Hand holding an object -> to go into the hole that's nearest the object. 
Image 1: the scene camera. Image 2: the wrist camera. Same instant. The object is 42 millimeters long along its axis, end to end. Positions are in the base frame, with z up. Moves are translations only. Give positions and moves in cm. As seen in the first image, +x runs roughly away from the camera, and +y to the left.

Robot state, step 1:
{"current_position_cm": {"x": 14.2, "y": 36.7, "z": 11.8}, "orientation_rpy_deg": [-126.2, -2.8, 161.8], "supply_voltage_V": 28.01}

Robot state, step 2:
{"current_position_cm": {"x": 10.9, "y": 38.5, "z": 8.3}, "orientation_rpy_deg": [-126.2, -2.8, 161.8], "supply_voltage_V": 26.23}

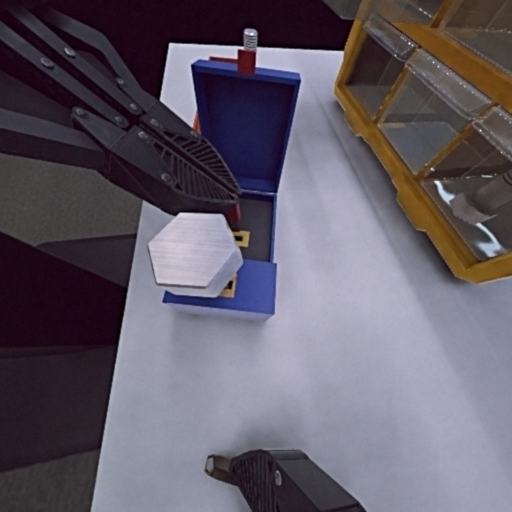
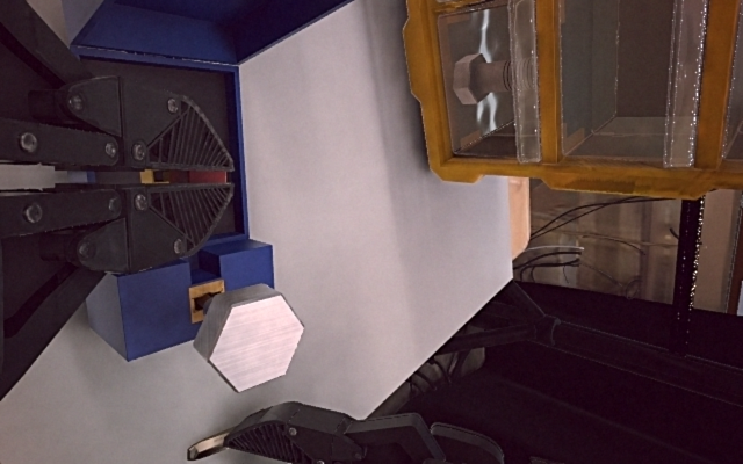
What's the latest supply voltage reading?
26.23 V
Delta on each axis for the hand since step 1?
{"x": -3.3, "y": 1.8, "z": -3.5}
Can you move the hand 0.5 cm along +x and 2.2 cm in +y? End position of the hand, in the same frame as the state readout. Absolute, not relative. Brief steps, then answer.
Now at {"x": 10.9, "y": 38.5, "z": 8.3}
Move by {"x": 0.5, "y": 2.2, "z": 0.0}
x: 10.9 + 0.5 = 11.4
y: 38.5 + 2.2 = 40.7
z: 8.3 + 0.0 = 8.3
=> {"x": 11.4, "y": 40.7, "z": 8.3}
